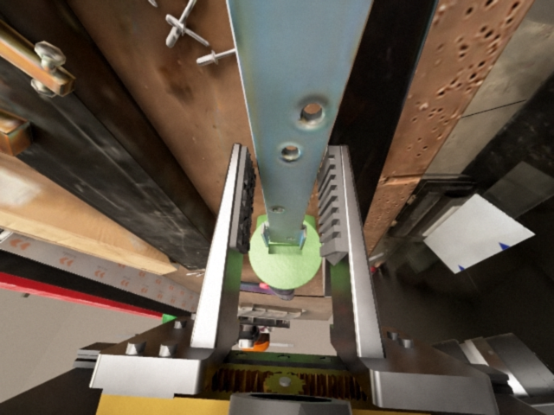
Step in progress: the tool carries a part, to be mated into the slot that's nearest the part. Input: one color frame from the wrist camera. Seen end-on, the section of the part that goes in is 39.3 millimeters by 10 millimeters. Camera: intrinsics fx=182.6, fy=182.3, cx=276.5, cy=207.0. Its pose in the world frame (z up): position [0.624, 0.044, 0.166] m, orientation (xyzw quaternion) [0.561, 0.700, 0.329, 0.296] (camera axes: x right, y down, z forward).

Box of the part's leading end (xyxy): [266, 238, 302, 250]
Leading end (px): (284, 244)
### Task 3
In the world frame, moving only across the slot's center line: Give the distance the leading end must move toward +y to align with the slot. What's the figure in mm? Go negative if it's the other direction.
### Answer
0.6
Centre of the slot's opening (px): (285, 249)
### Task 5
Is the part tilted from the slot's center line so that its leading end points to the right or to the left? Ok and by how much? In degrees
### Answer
1 degree left
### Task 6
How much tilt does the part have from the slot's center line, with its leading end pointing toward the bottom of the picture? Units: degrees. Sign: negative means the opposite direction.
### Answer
2
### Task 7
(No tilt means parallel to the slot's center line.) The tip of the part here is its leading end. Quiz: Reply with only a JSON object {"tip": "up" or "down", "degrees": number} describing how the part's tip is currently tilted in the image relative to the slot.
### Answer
{"tip": "down", "degrees": 2}
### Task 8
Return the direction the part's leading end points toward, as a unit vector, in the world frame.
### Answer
[0.95, 0.21, -0.23]
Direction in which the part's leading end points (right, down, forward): [0.03, 0.41, 0.91]
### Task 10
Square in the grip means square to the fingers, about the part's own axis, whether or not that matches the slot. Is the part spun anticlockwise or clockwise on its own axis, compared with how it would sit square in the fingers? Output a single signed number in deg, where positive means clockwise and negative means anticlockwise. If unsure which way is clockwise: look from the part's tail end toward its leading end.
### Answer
2
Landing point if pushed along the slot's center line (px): (284, 249)
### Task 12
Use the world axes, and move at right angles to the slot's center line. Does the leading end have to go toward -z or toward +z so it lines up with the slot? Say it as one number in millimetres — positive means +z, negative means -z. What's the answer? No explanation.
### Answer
0.1
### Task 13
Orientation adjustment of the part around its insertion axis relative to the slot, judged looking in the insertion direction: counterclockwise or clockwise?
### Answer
counterclockwise
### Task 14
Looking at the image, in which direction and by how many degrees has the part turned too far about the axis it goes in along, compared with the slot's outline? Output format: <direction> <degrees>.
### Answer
clockwise 3
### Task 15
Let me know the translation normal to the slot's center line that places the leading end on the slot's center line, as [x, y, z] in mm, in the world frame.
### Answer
[-0.1, 0.6, 0.1]
